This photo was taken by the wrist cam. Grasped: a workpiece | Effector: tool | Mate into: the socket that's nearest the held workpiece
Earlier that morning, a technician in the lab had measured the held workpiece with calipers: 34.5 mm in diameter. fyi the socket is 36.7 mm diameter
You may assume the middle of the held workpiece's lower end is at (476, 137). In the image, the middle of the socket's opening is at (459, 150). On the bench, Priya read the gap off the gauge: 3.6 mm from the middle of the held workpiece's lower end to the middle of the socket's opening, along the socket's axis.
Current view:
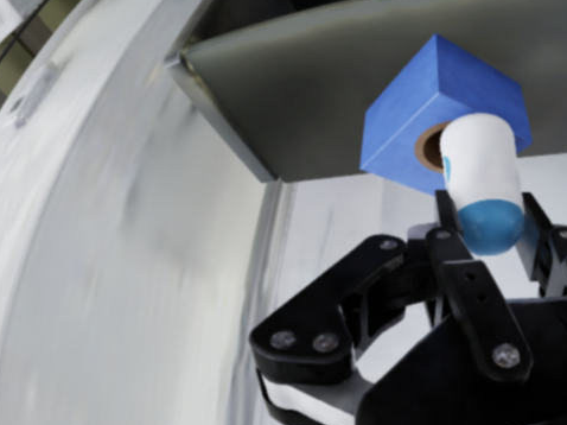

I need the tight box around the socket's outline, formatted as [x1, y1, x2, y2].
[422, 126, 496, 170]
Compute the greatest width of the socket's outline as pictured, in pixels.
73 px
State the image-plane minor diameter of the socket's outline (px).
44 px
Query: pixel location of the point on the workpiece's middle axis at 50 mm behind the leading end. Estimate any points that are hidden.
(489, 229)
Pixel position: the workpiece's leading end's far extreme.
(477, 160)
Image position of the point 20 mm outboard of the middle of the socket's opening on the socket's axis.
(461, 183)
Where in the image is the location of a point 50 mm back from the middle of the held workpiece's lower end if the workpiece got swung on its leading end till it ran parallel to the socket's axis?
(485, 235)
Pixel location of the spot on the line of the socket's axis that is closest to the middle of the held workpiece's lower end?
(460, 155)
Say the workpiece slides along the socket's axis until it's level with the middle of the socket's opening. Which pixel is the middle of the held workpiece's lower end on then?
(475, 131)
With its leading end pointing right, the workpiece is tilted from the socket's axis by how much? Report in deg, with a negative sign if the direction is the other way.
-1.9
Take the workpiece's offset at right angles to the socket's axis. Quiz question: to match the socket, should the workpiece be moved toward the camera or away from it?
Away from it
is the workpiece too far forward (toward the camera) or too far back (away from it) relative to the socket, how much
too far forward, 13.3 mm
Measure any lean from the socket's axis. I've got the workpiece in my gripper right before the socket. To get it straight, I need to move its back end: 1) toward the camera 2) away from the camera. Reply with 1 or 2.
2
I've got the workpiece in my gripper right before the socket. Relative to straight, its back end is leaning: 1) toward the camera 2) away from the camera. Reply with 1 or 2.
1
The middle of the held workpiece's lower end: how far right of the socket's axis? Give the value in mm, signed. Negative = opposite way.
+8.6
